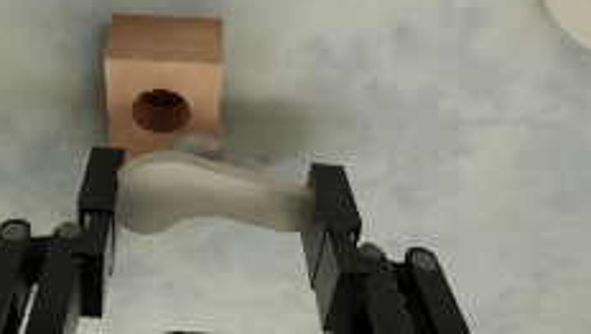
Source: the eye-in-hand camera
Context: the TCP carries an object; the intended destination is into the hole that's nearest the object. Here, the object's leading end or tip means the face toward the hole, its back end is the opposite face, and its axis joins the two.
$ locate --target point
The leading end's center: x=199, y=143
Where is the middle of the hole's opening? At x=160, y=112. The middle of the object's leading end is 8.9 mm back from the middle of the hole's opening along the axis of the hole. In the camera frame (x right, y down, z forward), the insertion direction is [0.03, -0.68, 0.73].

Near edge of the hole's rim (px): x=161, y=89
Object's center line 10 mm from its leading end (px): x=199, y=176
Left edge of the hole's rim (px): x=131, y=110
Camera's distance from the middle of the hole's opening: 16.3 cm
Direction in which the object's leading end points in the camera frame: [0.01, -0.69, 0.72]
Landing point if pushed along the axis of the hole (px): x=200, y=117
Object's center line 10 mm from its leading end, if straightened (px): x=198, y=176

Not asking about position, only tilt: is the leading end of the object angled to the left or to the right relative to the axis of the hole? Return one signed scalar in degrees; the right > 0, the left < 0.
-1

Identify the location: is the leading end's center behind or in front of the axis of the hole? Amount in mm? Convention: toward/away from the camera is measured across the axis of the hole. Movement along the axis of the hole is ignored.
1.0 mm behind
